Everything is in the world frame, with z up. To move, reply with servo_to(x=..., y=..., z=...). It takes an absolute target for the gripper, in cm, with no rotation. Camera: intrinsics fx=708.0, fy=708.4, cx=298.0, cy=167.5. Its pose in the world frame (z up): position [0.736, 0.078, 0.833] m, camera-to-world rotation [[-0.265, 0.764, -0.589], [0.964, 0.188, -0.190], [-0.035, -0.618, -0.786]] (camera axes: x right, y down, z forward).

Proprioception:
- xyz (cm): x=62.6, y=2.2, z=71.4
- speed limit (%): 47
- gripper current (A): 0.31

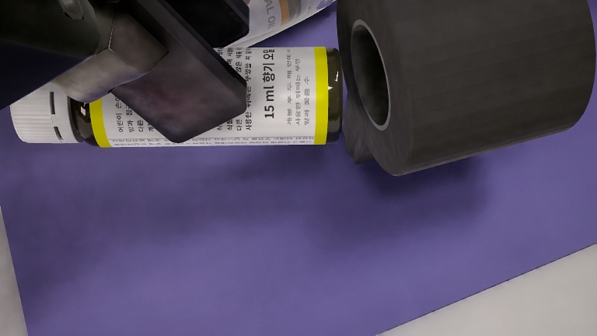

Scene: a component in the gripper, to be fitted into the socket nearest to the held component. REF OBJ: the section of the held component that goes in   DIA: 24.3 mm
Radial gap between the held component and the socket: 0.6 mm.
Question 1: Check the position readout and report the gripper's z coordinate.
71.4 cm
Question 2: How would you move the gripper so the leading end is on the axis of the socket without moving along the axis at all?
servo_to(x=62.5, y=2.2, z=71.8)
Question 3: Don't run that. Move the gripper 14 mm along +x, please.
servo_to(x=64.0, y=2.2, z=71.4)
